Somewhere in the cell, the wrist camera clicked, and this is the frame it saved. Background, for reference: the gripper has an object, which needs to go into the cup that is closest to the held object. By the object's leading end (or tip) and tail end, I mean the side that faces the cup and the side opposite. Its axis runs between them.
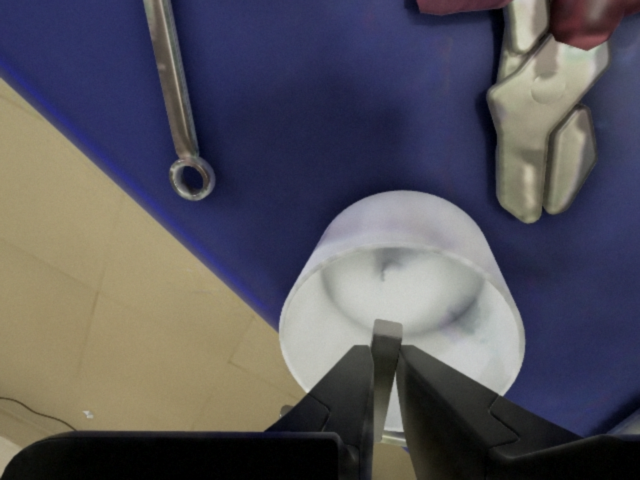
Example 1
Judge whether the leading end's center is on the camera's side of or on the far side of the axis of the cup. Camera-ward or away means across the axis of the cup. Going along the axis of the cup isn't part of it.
Far side
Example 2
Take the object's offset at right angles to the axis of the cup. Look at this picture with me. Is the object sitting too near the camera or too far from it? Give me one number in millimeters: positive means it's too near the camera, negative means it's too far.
-1.1 mm
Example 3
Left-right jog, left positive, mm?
-3.5 mm
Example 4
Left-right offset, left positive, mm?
3.5 mm
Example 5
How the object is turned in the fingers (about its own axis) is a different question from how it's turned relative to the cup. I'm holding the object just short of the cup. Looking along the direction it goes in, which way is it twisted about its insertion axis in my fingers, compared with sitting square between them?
Clockwise
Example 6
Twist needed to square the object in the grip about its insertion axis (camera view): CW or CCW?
CCW
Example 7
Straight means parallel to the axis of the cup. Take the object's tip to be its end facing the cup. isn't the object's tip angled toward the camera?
no
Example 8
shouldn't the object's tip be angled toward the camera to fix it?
yes
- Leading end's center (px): [378, 373]
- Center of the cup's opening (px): [394, 348]
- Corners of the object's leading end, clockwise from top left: [374, 317], [402, 322], [382, 423], [357, 418]
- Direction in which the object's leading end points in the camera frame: [0.19, -0.35, 0.92]
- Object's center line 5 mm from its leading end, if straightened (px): [377, 387]
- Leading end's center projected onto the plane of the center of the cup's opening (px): [381, 350]
